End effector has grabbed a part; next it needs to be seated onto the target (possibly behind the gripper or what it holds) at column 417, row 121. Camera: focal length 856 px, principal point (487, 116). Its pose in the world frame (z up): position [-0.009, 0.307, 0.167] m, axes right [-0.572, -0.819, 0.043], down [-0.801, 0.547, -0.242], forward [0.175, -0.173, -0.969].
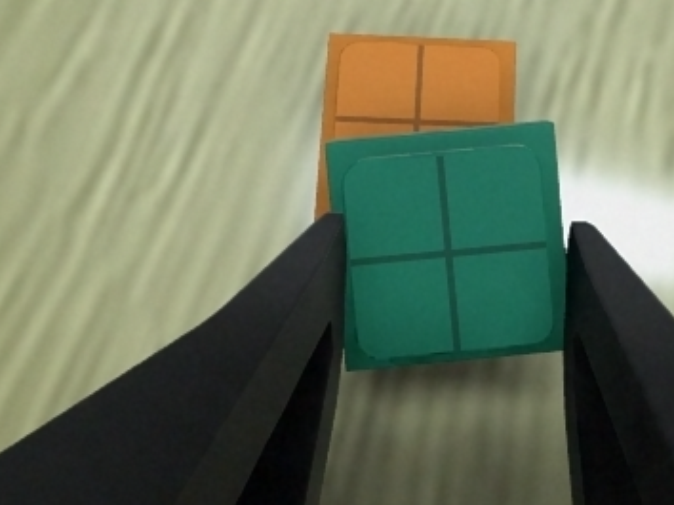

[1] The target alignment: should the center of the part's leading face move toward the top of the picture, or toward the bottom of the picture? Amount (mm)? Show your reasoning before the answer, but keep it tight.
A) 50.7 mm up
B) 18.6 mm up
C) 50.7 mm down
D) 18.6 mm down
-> Lower end at (451, 236), target at (417, 121)
Gap along the axis ≈ 5.3 mm
Pushed straight on, it lands at (451, 239)
Its miss has a component of 117.7 px toward the bottom of the picture
Scale that way ≈ 6.32 px/mm
Offset = 117.7 / 6.32 = 18.6 mm
So: B
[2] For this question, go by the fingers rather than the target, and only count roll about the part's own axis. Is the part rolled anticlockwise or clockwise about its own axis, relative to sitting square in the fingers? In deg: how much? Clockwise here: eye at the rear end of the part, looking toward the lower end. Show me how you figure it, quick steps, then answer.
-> Across its lower end, its midline runs from (344, 246) to (557, 226)
Square in the fingers, that would run from (344, 232) to (557, 240)
So it's rolled about 7° anticlockwise
So: Anticlockwise, 7 degrees
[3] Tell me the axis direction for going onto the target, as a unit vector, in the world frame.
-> [0.00, 0.00, -1.00]
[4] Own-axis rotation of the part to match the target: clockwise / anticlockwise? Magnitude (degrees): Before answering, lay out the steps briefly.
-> Across its lower end, its midline runs from (344, 246) to (557, 226)
Matched to the target, that would run from (344, 232) to (557, 240)
So it's rolled about 7° anticlockwise
So: Clockwise, 7 degrees
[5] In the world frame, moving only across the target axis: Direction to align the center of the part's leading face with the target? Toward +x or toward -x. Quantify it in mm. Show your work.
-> Move to the right ≈ -5.6 mm, along [-0.57, -0.82, 0.00]
Move toward the bottom of the picture ≈ -18.6 mm, along [-0.82, 0.57, 0.00]
x: -5.6 × -0.57 + -18.6 × -0.82 = 18.4 mm
So: +x, 18.4 mm
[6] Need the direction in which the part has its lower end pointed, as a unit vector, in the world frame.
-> [0.20, -0.16, -0.97]
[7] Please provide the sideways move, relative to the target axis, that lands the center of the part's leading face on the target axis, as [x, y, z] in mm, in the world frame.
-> [18.5, -6.1, 0.0]
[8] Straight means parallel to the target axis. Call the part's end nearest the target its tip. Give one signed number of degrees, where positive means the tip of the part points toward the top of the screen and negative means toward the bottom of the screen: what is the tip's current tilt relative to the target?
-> 15
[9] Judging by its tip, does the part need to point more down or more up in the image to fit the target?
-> down
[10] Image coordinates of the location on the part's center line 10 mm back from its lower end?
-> (449, 247)
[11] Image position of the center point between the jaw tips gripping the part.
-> (457, 250)
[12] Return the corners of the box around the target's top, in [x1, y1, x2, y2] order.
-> [325, 38, 503, 209]
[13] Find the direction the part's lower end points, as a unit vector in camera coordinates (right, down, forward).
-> [-0.02, -0.02, 1.00]
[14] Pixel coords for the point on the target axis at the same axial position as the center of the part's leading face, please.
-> (415, 113)
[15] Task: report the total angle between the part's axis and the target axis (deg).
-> 15 degrees
